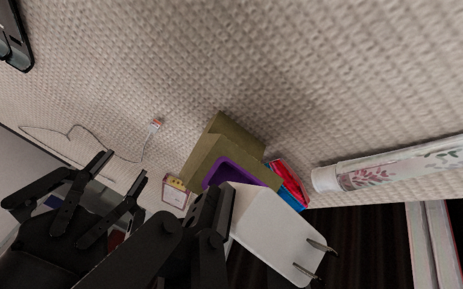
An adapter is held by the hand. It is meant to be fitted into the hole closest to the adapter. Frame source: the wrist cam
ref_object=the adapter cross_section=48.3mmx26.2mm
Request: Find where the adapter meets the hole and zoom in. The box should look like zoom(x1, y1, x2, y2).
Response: zoom(120, 89, 320, 289)
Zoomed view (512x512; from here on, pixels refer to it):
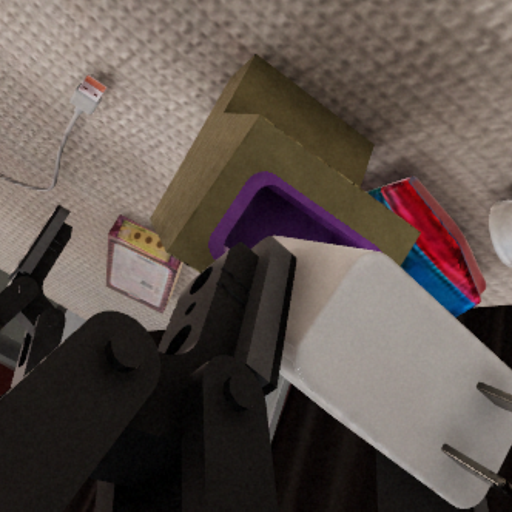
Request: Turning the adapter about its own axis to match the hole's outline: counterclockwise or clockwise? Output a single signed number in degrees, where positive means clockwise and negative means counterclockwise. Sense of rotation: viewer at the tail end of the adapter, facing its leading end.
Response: -7
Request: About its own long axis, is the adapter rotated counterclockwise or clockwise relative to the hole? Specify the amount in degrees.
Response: 7 degrees clockwise
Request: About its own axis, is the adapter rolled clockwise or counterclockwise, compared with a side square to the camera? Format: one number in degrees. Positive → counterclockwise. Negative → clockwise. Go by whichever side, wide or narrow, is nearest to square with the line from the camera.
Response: -13
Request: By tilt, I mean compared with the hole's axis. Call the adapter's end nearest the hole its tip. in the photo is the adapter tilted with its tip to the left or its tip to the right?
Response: left
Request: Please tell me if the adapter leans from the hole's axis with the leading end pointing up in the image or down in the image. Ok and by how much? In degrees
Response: 8 degrees down
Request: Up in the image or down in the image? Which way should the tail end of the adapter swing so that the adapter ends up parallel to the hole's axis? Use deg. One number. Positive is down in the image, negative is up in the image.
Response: 8
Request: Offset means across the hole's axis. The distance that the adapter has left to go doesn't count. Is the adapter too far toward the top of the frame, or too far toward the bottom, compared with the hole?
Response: Too far toward the bottom
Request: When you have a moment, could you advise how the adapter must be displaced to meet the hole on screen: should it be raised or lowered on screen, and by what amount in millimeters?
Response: Raised, 6.2 mm
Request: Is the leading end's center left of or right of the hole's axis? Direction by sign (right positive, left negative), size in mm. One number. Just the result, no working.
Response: -15.1
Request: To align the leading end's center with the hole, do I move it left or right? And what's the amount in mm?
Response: 15.1 mm right
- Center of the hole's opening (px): x=301, y=253
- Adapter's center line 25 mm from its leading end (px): x=356, y=350
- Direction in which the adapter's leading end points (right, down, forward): [-0.38, 0.09, 0.92]
